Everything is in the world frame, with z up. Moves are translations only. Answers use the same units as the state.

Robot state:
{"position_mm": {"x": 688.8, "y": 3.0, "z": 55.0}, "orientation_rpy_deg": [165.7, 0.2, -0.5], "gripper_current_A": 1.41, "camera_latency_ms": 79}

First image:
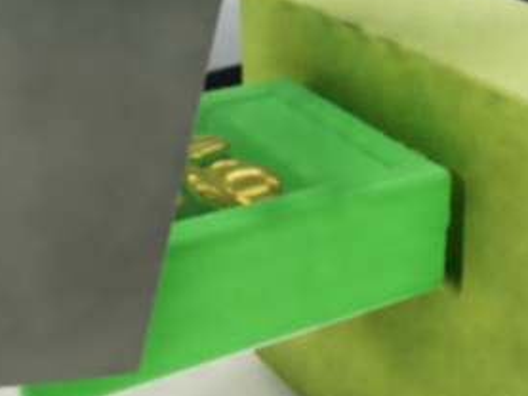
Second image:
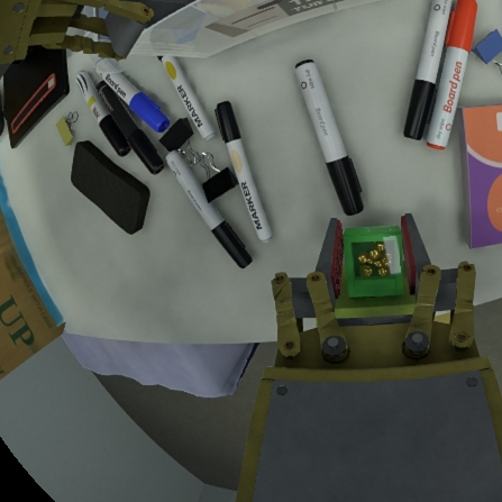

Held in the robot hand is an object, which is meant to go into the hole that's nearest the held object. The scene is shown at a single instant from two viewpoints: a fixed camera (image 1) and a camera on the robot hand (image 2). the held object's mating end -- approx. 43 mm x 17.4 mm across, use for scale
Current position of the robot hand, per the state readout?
{"x": 688.8, "y": 3.0, "z": 55.0}
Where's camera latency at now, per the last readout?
79 ms
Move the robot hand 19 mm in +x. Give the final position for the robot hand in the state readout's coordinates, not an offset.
{"x": 707.8, "y": 3.0, "z": 55.0}
